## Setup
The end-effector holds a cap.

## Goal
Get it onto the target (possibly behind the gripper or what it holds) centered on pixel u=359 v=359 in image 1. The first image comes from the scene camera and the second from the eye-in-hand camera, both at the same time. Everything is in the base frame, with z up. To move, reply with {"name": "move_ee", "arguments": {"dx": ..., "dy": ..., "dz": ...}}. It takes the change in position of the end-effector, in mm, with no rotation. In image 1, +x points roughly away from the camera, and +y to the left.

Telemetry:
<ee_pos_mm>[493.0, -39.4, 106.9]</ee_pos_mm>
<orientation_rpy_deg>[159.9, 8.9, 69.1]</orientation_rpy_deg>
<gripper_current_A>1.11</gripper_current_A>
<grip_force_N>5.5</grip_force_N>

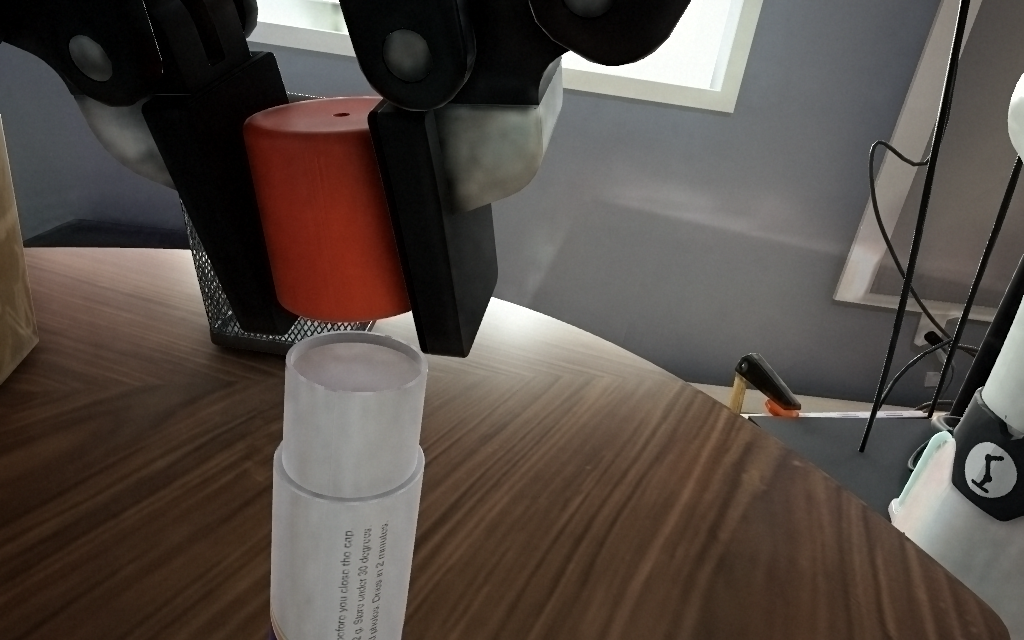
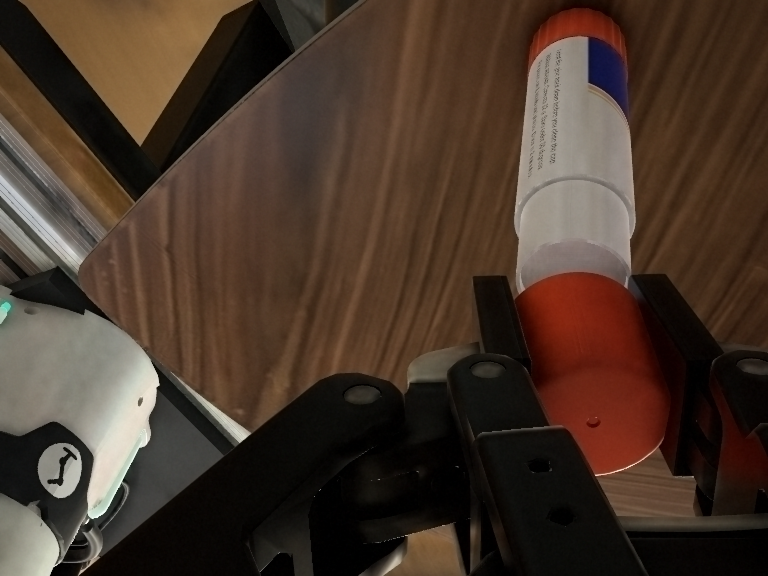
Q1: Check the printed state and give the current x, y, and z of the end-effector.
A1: [493.0, -39.4, 106.9]
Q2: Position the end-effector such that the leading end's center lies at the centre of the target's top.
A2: {"name": "move_ee", "arguments": {"dx": 0.3, "dy": 0.1, "dz": -13.9}}
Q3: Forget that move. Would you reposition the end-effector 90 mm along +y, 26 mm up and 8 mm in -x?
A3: {"name": "move_ee", "arguments": {"dx": -8.0, "dy": 90.0, "dz": 26.0}}
